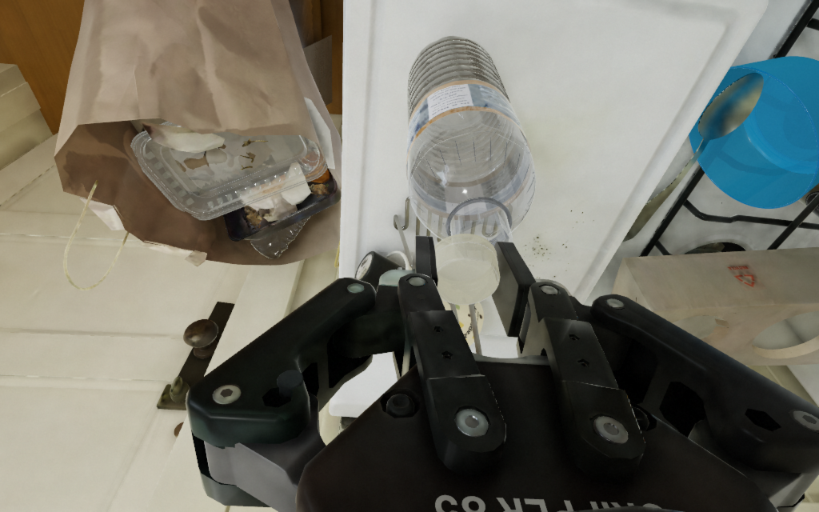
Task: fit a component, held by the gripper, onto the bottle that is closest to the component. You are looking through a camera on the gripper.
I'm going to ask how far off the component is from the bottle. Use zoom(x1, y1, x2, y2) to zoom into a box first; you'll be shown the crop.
zoom(390, 180, 530, 320)
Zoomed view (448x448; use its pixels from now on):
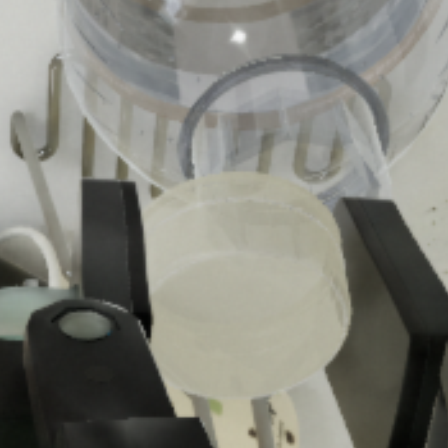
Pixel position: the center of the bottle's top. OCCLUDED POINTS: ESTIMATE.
(293, 198)
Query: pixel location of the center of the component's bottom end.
(231, 255)
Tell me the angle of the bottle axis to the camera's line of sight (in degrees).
41°
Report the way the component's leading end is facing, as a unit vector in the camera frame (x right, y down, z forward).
[0.01, -0.67, 0.74]
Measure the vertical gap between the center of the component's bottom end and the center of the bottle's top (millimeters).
6.9 mm
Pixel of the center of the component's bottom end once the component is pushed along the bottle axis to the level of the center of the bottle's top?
(226, 220)
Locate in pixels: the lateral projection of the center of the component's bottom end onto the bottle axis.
(300, 234)
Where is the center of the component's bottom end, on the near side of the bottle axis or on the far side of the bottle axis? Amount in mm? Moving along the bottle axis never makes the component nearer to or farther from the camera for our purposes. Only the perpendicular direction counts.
far side, 1.8 mm
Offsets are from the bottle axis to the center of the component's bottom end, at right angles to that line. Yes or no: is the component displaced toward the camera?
No
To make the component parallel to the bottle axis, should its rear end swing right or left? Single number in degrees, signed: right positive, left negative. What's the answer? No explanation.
0
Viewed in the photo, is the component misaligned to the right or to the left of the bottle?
Left
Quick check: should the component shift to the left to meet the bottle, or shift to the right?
It should shift to the right.
